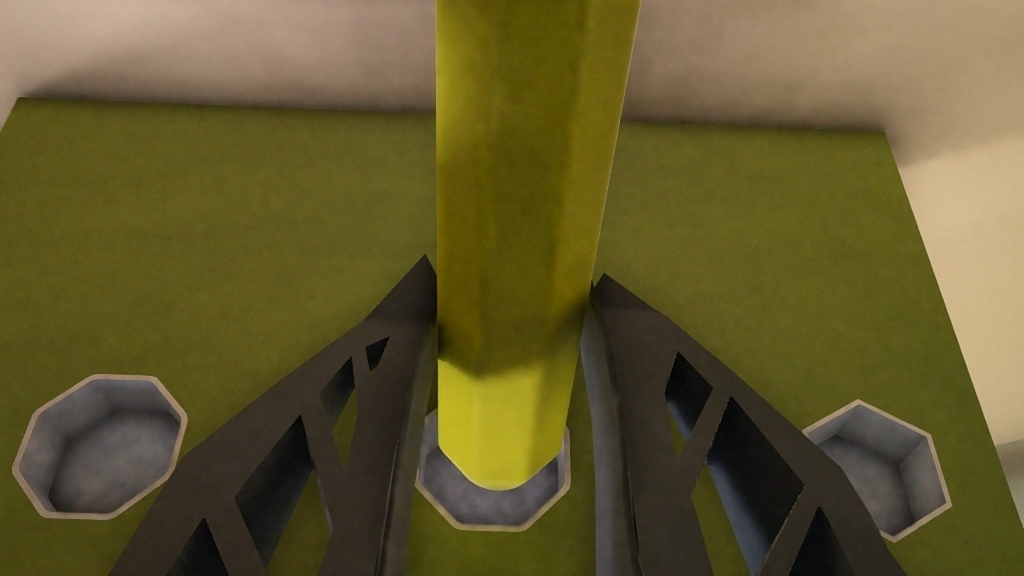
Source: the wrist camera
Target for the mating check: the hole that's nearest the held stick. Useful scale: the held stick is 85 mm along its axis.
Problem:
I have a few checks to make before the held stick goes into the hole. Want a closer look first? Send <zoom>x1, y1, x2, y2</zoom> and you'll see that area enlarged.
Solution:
<zoom>350, 106, 820, 576</zoom>
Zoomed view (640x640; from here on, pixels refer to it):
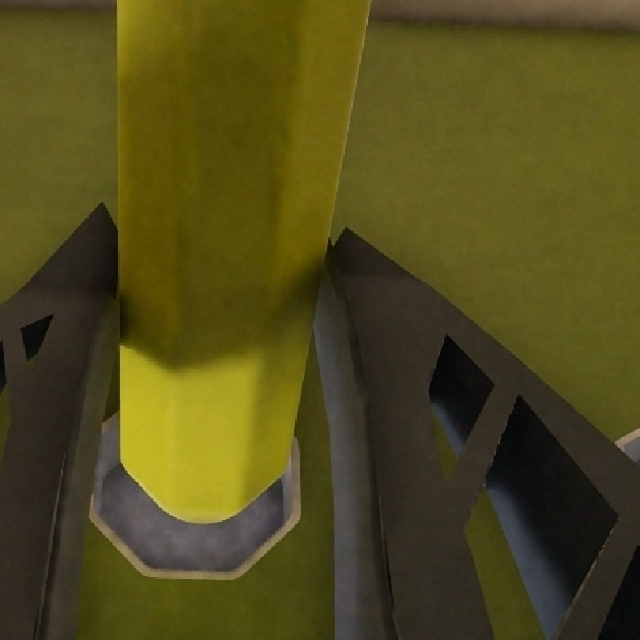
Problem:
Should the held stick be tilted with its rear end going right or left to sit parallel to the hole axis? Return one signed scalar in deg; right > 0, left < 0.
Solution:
-1
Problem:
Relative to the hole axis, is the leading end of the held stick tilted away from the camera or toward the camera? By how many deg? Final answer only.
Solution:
toward, 8°
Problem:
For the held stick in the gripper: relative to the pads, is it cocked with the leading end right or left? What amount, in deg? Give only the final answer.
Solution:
0°
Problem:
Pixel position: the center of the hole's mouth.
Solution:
(194,475)
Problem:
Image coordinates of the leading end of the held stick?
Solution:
(201,474)
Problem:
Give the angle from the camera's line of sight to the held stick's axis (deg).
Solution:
33°
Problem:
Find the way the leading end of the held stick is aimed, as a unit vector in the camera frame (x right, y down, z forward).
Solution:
[-0.06, 0.69, 0.72]
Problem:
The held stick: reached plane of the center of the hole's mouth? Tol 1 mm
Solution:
yes
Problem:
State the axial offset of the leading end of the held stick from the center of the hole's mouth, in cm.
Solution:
0.08 cm
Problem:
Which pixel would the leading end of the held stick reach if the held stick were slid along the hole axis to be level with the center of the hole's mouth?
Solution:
(201,477)
